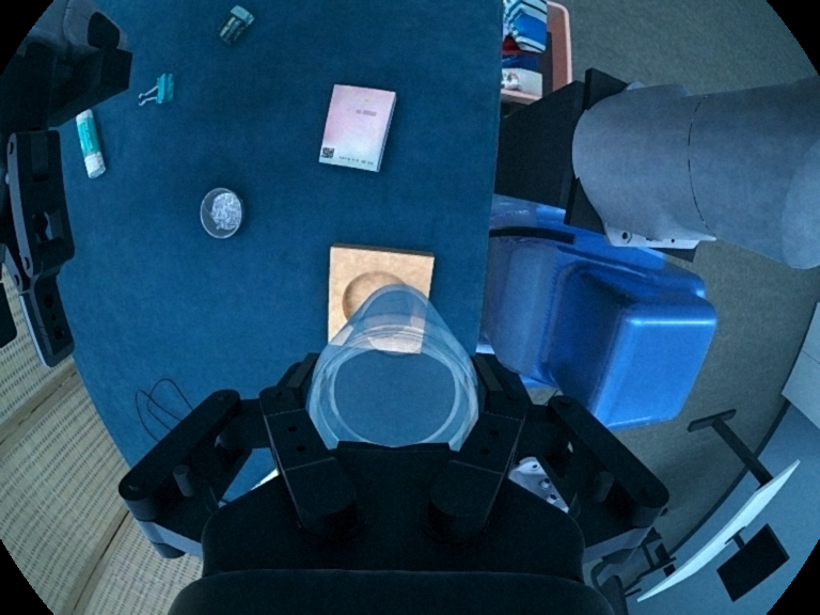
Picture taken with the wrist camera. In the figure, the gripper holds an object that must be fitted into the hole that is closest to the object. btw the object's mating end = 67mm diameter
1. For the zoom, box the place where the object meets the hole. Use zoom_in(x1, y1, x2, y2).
zoom_in(230, 185, 660, 615)
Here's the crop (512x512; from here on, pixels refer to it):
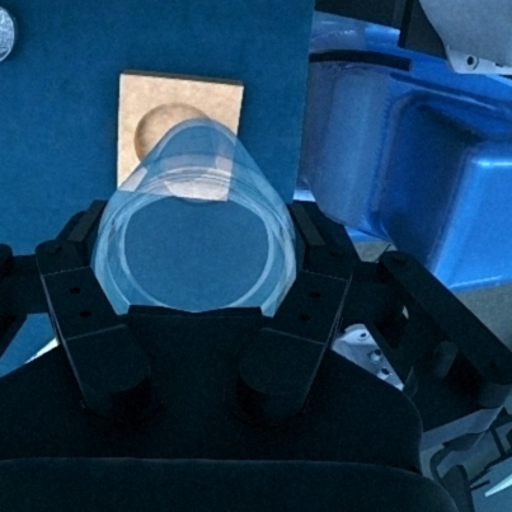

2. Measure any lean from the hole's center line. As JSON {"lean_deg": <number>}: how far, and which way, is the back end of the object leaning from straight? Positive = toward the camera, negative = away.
{"lean_deg": 14}

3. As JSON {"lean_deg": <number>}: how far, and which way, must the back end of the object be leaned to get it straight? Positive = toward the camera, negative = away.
{"lean_deg": -14}

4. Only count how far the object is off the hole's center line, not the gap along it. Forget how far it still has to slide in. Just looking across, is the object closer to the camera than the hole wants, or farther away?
farther away

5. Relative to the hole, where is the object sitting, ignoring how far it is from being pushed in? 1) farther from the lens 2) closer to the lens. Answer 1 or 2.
1
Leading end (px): x=200, y=161
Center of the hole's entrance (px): x=176, y=144
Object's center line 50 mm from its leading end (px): x=199, y=175
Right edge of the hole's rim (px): x=219, y=150
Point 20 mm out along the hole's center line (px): x=174, y=154

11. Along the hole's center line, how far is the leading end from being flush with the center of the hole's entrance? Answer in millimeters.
Hard to tell at this size: about 11 to 42 mm. A closer look would settle it.
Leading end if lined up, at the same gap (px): x=174, y=153
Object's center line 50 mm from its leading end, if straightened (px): x=198, y=193
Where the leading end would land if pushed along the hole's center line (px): x=200, y=151
